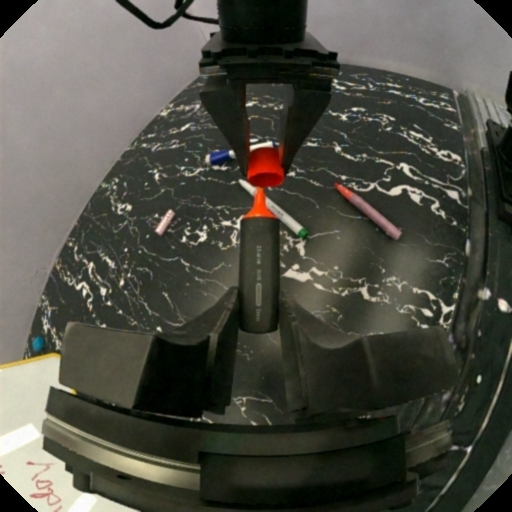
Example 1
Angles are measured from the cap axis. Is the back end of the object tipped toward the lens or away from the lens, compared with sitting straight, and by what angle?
Away from the lens, 10°

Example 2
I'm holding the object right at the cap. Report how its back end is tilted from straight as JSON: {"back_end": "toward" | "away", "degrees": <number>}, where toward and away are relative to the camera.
{"back_end": "away", "degrees": 10}

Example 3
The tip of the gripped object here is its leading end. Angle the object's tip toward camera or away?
away

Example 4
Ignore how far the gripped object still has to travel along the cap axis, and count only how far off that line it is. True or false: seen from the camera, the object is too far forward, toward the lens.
False

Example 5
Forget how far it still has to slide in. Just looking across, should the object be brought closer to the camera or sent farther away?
closer

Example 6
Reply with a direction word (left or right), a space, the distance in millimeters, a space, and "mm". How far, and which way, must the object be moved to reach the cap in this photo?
right 4.2 mm
